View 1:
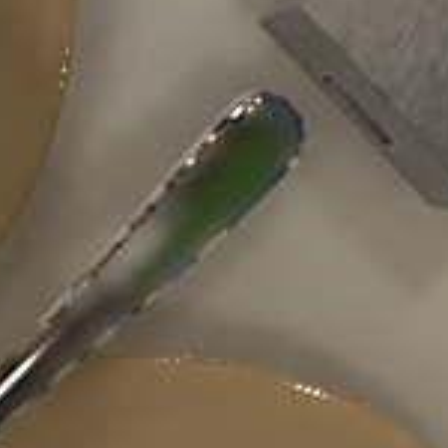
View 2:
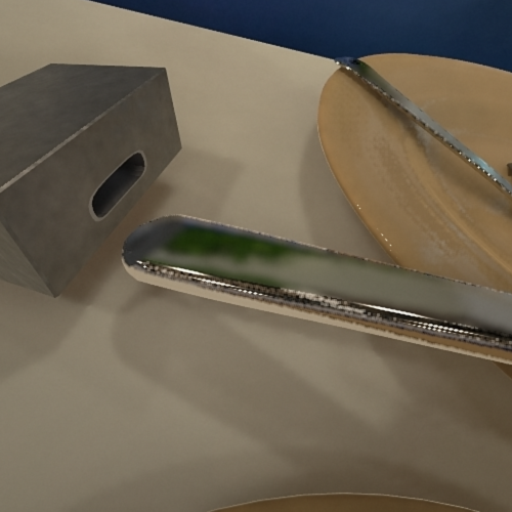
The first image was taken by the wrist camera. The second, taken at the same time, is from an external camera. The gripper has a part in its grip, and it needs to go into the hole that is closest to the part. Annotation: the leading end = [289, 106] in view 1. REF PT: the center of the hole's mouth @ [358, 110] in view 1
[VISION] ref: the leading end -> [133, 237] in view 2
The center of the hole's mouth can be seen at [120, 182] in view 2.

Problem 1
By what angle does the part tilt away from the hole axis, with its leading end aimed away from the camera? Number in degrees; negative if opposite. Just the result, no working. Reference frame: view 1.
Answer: 1

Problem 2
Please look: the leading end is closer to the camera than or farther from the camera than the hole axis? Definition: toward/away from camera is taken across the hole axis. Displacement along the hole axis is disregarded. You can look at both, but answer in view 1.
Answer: farther
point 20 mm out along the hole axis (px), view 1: [295, 183]
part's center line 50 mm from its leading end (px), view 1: [121, 281]
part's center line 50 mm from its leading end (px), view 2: [376, 295]
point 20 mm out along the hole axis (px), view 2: [196, 195]
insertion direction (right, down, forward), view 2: [-0.94, -0.14, 0.32]
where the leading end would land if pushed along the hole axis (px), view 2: [104, 230]
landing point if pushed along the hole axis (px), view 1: [314, 78]

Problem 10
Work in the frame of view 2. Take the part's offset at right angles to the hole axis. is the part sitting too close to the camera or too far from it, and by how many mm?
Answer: too close to the camera, 2 mm

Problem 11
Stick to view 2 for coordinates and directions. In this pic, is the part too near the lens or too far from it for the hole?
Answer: Too near
